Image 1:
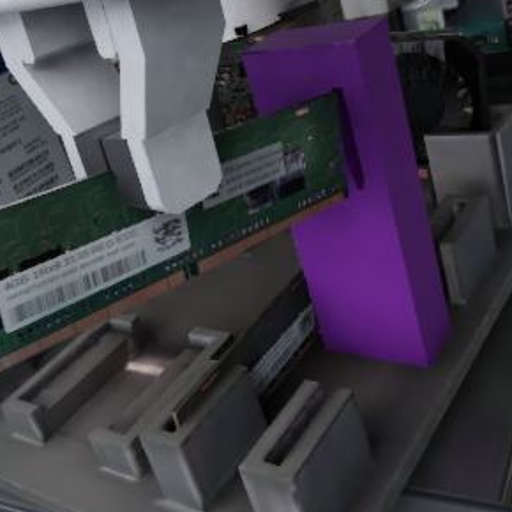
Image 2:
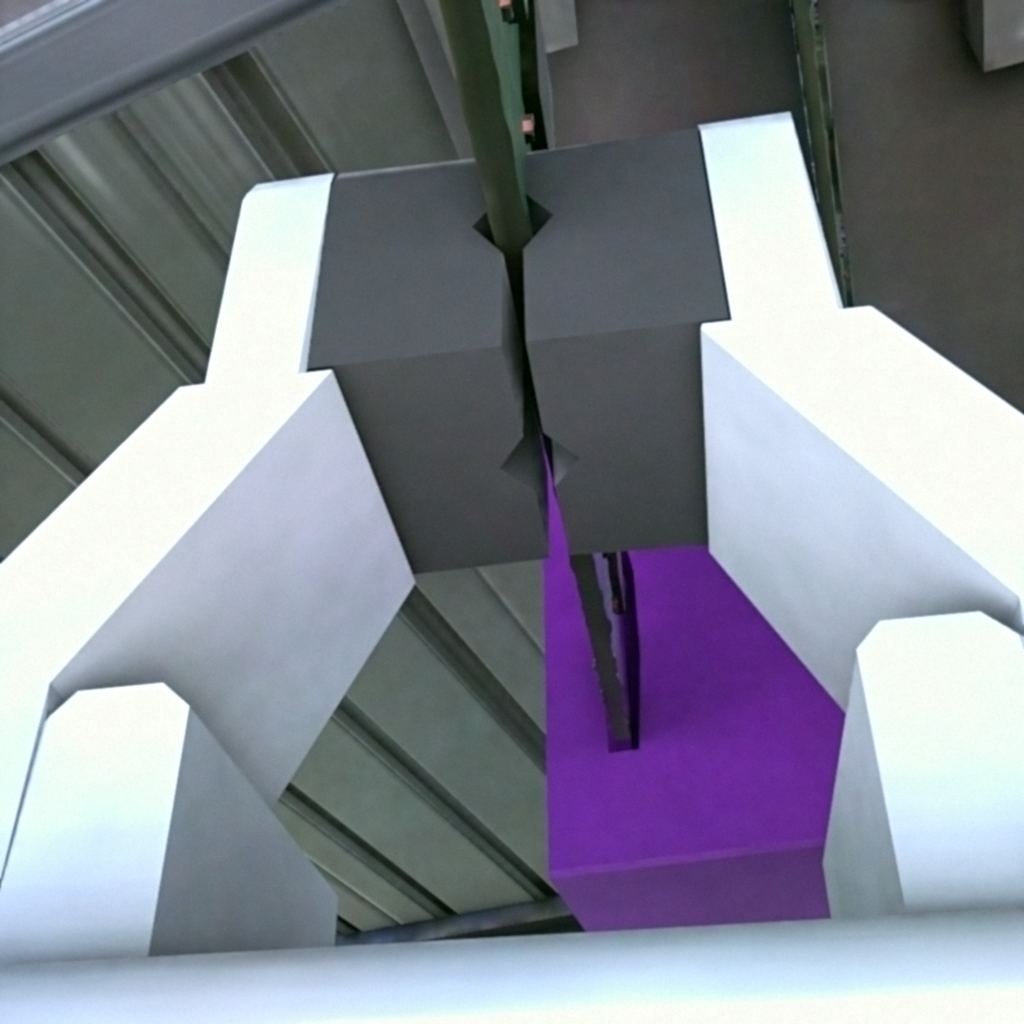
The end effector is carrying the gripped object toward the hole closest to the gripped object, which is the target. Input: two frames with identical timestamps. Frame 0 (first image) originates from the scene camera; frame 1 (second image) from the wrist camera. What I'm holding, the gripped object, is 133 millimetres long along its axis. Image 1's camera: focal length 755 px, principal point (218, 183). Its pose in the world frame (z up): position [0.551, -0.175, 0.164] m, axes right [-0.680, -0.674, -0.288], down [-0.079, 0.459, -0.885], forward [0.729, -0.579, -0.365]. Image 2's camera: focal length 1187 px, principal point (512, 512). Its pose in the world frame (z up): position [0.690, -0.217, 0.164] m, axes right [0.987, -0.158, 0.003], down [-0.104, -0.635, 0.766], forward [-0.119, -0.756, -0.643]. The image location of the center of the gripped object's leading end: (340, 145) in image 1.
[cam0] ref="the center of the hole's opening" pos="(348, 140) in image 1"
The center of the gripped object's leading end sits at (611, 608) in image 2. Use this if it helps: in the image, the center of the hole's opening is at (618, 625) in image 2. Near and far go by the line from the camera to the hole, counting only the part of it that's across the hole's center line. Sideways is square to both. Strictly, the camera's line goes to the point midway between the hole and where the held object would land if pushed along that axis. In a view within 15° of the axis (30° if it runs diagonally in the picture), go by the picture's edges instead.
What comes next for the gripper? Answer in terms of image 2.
Tilt the gripped object's rear end 5° left and 12° away from the camera, pivoting on its leading end. Then push it straight in.
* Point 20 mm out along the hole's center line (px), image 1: (314, 172)
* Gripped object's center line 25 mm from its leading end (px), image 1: (282, 170)
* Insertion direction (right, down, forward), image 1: [0.57, -0.47, 0.68]
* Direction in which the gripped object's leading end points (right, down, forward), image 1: [0.72, -0.29, 0.63]
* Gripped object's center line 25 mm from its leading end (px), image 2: (591, 496)
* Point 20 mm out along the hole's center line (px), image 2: (573, 519)
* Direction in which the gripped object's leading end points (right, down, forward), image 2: [0.15, 0.49, 0.86]
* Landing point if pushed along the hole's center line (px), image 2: (620, 627)
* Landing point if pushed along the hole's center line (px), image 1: (347, 139)

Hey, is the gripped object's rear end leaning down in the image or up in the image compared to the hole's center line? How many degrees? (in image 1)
13° up

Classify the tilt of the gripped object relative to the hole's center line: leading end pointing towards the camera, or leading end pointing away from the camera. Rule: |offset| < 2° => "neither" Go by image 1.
neither
